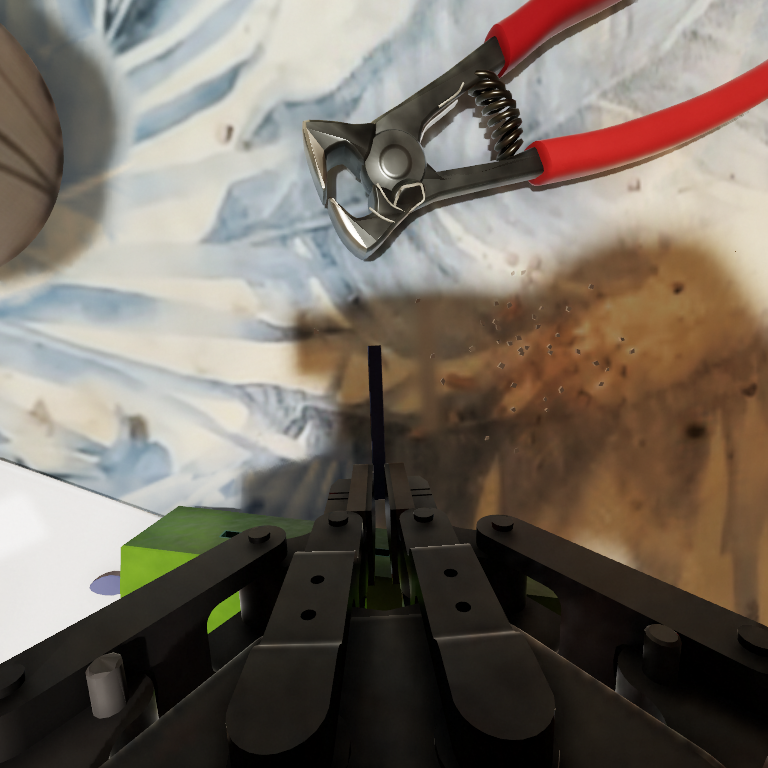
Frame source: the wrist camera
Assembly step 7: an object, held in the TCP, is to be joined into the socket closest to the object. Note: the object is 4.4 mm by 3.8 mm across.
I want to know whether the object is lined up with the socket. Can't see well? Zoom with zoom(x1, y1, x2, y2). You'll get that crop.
zoom(280, 350, 510, 580)
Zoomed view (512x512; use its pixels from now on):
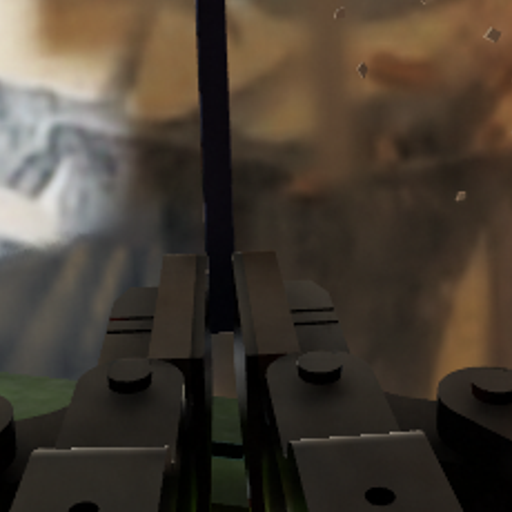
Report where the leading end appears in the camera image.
(223, 330)
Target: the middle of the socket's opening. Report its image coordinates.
(227, 450)
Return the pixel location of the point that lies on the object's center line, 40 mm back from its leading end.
(212, 70)
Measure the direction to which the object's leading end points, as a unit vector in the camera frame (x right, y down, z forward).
[0.04, 1.00, 0.07]
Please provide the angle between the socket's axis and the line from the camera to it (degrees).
62°
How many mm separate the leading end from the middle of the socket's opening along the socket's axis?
19.6 mm
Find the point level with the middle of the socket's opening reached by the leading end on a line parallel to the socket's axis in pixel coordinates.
(213, 450)
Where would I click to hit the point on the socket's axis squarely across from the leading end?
(236, 330)
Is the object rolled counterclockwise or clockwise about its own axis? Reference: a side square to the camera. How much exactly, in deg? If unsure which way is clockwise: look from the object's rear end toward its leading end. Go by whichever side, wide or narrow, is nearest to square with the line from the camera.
Can't tell exactly from this view: probably between 21° clockwise and 15° counterclockwise. A closer look or another angle would help.
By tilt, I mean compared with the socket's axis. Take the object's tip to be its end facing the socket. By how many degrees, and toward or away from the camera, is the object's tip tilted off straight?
3 degrees, toward the camera.
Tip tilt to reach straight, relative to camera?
3° away from the camera.
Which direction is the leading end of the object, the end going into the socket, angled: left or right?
right
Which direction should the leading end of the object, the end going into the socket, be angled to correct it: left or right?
left
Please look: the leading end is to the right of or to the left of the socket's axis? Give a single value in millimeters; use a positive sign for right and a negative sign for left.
-2.1
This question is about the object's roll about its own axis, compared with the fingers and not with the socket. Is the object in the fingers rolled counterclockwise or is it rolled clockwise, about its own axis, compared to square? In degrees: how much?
Hard to tell from this view: somewhere between 4° clockwise and 33° counterclockwise. A closer look or another angle would help.
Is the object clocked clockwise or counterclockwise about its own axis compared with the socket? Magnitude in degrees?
Hard to tell from this view: somewhere between 5° clockwise and 32° counterclockwise. A closer look or another angle would help.
